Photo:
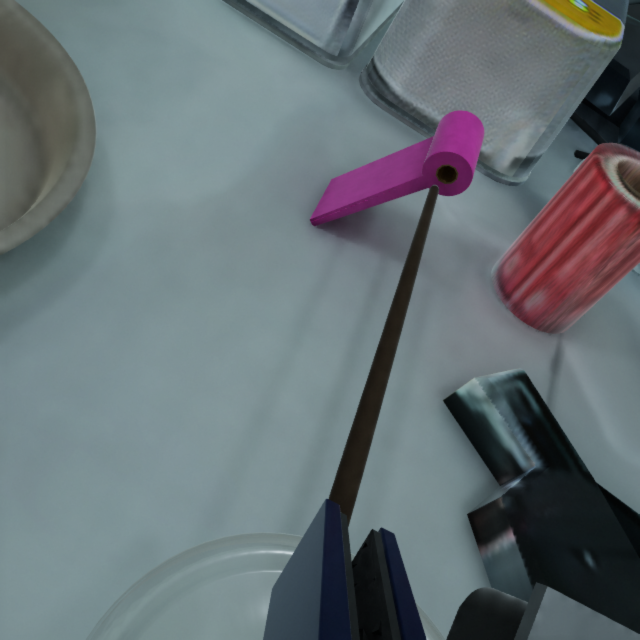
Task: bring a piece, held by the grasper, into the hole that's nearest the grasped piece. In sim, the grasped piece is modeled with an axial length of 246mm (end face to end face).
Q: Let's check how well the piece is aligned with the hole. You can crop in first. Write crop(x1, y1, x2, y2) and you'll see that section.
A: crop(390, 130, 490, 230)
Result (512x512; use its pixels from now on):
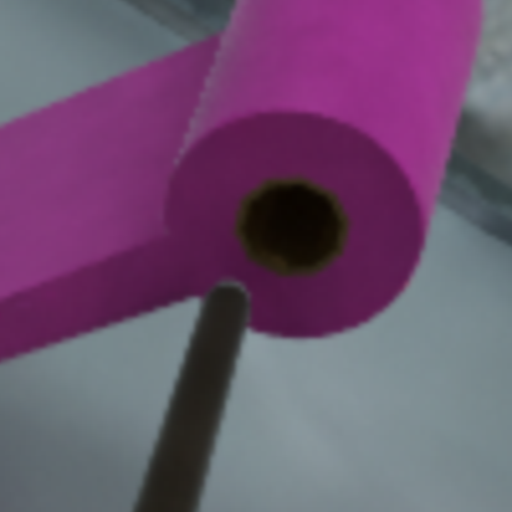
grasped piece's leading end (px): (229, 296)
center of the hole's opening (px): (291, 227)
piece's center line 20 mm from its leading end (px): (191, 425)
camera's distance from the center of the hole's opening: 31.8 cm
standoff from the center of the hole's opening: 2.5 mm
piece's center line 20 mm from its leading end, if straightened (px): (185, 426)
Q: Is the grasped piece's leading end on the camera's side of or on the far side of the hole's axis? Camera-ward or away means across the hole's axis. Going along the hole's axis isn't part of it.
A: far side
